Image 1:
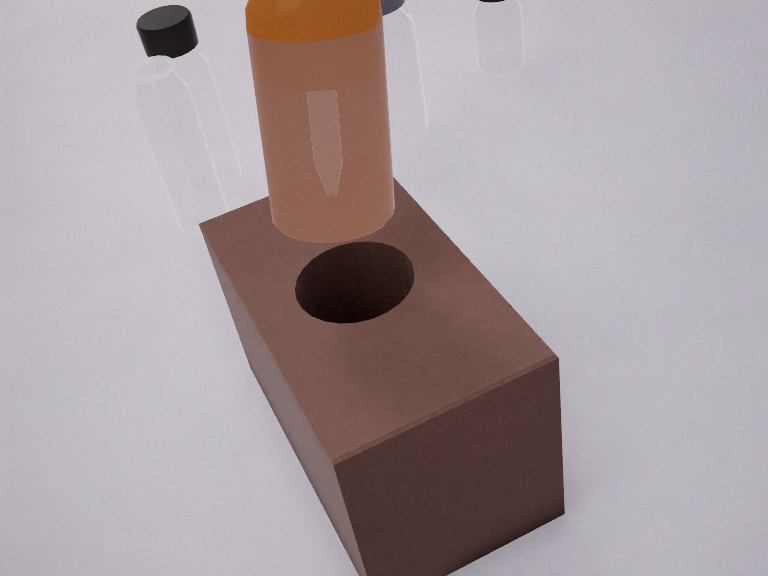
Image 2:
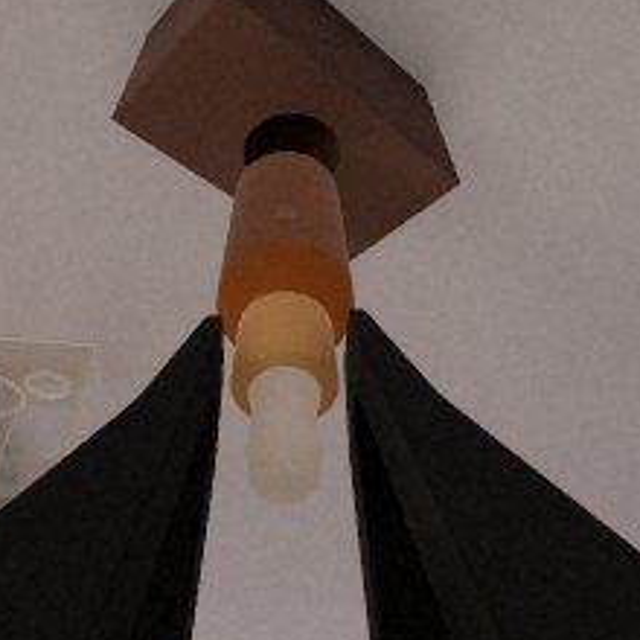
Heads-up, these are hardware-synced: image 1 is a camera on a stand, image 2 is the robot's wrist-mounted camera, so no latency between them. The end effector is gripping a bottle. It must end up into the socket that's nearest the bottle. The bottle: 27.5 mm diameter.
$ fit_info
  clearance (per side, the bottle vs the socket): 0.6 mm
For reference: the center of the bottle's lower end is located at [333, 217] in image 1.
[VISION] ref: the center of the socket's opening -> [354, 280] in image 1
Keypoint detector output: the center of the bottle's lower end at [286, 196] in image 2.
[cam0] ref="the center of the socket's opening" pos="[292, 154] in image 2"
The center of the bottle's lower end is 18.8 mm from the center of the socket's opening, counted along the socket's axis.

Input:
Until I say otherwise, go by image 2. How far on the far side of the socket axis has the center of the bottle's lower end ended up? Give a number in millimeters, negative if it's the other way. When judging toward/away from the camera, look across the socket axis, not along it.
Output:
-0.2
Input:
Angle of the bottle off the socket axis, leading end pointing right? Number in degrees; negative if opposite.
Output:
0.1
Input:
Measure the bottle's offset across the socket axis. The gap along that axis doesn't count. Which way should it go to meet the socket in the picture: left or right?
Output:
Right
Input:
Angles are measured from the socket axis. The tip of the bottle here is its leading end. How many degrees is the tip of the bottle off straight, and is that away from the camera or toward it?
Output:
13.1°, away from the camera
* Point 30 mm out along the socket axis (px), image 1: [330, 178]
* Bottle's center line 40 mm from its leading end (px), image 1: [316, 40]
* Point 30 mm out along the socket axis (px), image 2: [293, 225]
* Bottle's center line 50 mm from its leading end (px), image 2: [285, 320]
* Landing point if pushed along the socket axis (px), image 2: [286, 153]
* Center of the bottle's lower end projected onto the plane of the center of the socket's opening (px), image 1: [348, 278]
